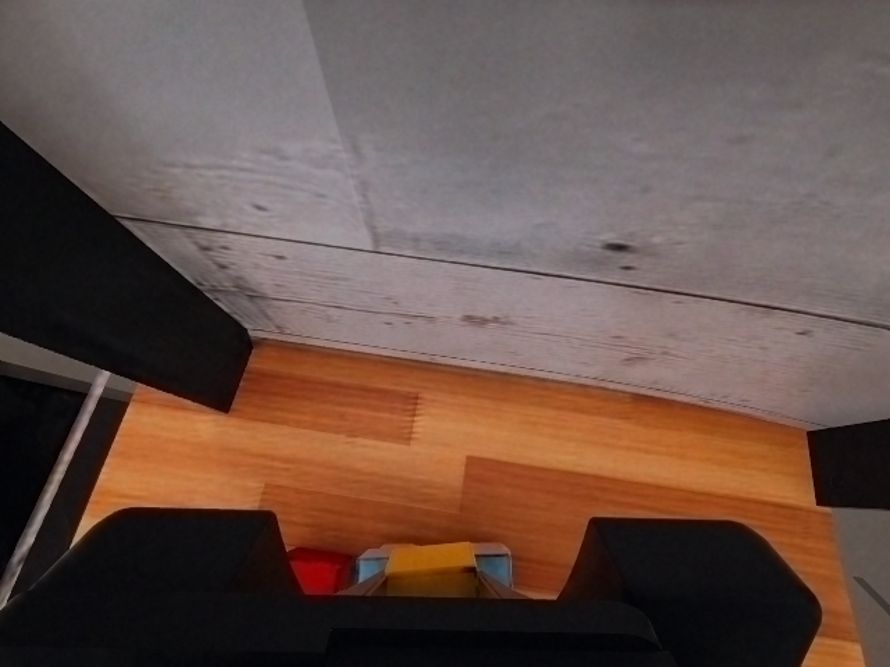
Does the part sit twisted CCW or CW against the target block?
It sits twisted 3° CCW.

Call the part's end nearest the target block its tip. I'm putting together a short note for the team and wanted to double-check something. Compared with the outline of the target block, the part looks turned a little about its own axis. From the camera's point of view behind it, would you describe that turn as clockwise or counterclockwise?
Counterclockwise

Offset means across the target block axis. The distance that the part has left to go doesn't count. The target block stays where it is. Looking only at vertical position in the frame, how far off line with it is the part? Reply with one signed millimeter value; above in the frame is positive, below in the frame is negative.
+5 mm

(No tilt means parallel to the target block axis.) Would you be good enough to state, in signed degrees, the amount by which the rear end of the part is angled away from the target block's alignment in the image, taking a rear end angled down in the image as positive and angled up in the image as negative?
+8°

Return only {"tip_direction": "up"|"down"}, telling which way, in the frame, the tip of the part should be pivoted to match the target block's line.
{"tip_direction": "down"}
